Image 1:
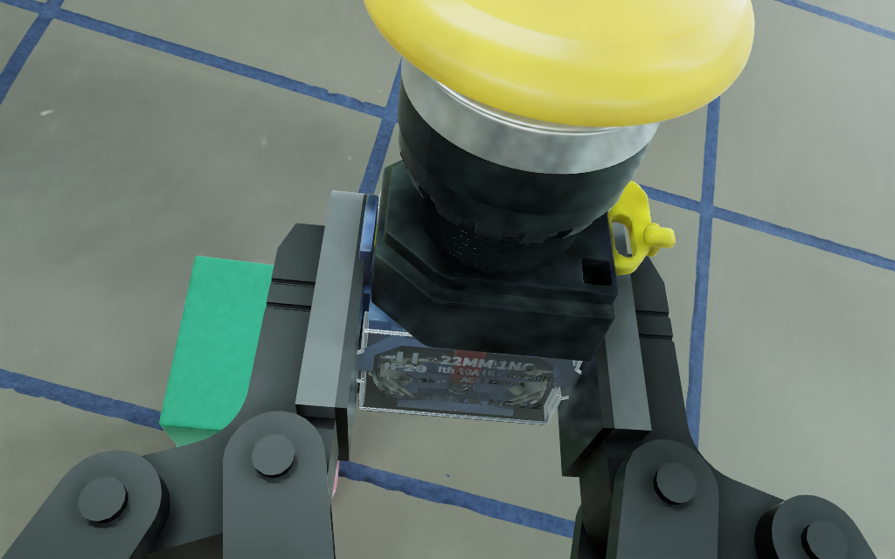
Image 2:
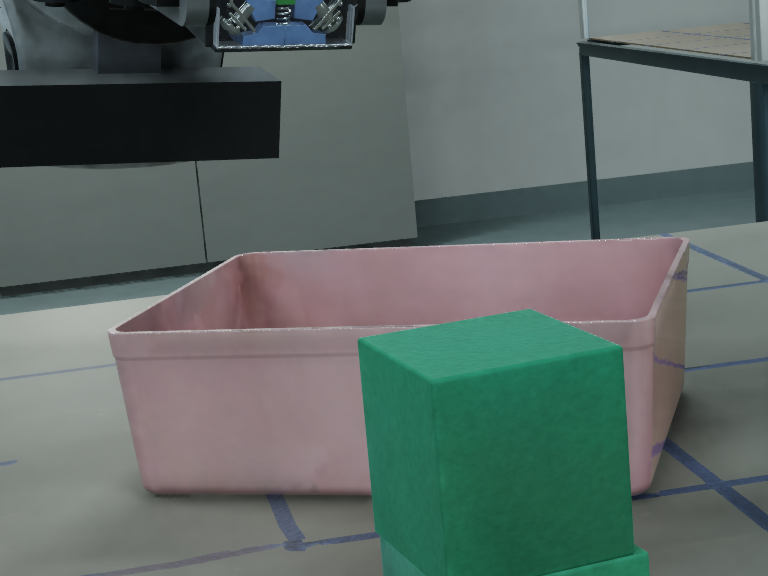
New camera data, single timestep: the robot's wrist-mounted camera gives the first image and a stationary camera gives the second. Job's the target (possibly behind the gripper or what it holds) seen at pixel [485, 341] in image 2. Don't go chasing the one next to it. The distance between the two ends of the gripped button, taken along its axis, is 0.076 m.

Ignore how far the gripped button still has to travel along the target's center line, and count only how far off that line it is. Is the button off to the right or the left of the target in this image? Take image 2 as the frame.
The left

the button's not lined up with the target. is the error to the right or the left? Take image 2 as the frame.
to the left

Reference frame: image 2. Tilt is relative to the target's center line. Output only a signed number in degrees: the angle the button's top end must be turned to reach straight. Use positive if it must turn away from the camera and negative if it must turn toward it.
11

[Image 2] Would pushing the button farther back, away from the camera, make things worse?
Yes

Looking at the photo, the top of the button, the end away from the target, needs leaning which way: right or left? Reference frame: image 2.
left

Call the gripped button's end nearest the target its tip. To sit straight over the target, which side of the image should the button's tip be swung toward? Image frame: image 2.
Right
